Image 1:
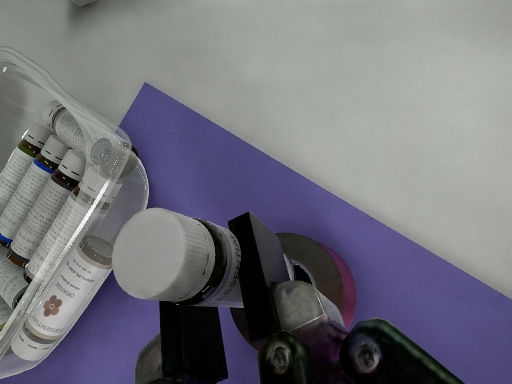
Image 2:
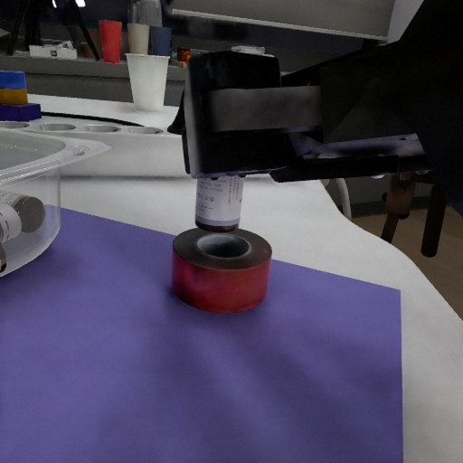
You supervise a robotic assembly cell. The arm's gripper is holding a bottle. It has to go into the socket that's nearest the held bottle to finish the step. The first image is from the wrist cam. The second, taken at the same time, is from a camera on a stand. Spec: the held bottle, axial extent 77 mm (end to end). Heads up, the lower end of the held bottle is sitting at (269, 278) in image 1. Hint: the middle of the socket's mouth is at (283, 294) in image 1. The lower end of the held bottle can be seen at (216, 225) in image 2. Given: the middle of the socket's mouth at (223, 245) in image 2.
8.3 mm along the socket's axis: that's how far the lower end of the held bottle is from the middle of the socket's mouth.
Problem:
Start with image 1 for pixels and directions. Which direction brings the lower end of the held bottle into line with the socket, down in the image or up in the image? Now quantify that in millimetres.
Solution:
6.5 mm down
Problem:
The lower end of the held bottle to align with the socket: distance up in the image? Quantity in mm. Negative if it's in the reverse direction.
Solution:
-6.5
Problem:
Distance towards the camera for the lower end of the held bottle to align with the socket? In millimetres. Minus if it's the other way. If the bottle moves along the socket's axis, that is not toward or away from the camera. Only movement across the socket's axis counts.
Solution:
2.7
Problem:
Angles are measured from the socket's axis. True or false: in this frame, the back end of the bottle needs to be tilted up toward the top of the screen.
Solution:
False
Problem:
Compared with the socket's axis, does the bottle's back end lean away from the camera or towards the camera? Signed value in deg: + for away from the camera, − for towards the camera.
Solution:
-1.1
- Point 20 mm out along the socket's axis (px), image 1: (263, 295)
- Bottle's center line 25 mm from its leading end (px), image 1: (242, 272)
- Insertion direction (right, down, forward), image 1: [0.42, 0.22, 0.88]
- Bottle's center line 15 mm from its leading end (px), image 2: (219, 198)
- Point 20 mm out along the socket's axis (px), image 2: (226, 209)
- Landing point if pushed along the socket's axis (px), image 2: (215, 240)
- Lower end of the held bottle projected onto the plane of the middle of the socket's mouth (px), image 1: (276, 278)
